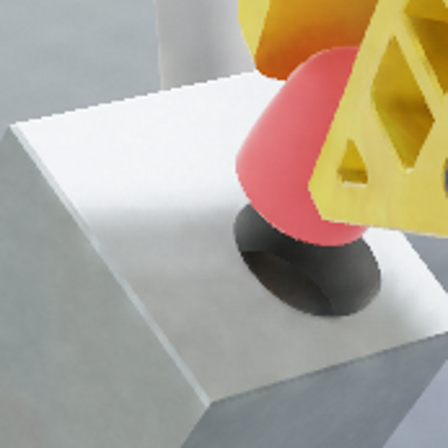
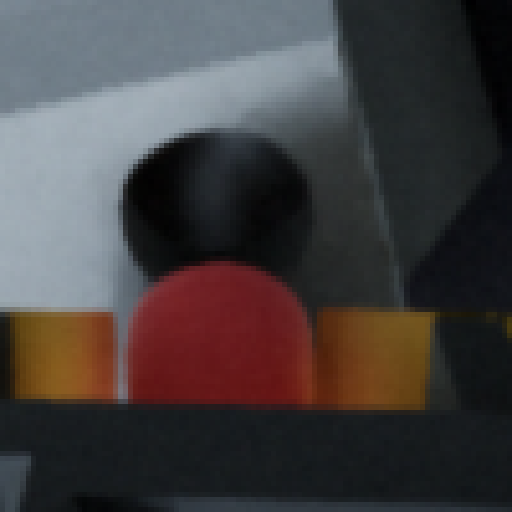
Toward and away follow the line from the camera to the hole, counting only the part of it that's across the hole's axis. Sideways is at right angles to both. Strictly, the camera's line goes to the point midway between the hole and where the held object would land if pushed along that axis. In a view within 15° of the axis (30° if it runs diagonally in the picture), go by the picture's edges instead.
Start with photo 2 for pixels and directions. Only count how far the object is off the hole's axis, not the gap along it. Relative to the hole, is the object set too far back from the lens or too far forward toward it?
Too far back from the lens, 6.4 mm.
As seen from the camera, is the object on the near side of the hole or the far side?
far
